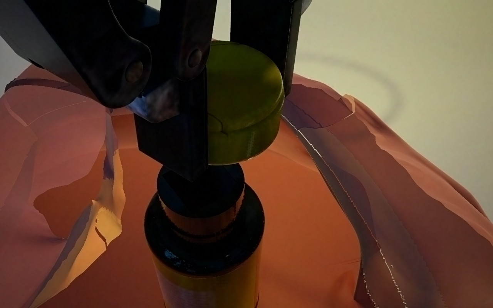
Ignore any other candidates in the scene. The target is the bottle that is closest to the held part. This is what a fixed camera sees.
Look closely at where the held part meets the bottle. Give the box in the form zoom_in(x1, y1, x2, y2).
zoom_in(80, 30, 340, 290)
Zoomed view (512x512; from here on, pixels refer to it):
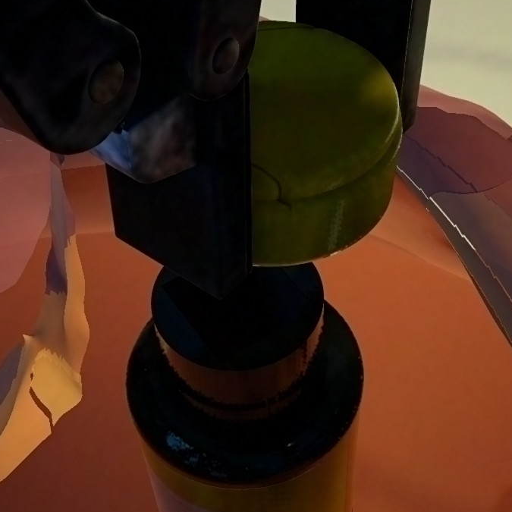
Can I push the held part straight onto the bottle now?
Not yet. Swing the held part's top 5° toward the viewer, pivoting on its lower end. Move the held part 7 mm to the left and 1 mm away from the viewer. Then push it straight on.
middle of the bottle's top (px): (237,296)
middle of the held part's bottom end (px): (270,175)
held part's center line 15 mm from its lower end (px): (269,102)
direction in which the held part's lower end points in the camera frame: [-0.04, 0.69, 0.73]
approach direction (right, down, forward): [-0.01, 0.62, 0.79]
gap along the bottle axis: 35 mm
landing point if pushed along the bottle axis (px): (276,299)
